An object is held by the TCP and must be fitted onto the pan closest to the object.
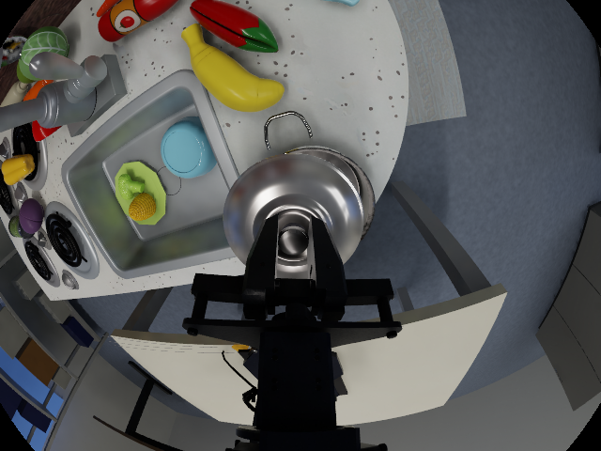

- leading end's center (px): (293,225)
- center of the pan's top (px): (312,211)
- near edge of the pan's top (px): (318,147)
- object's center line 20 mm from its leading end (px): (293,239)
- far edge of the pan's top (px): (306,262)
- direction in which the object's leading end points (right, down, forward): [-0.02, -0.43, 0.90]
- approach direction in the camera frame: [0.05, -0.49, 0.87]
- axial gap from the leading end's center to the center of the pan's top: 23.0 mm
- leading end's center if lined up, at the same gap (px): (312,225)
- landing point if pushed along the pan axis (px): (295,210)

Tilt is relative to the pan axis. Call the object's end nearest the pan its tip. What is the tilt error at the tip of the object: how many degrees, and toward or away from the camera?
4° away from the camera

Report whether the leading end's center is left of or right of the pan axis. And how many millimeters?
left, 12.6 mm

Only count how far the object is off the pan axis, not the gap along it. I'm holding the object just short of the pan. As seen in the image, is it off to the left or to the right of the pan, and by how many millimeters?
To the left, 12.6 mm
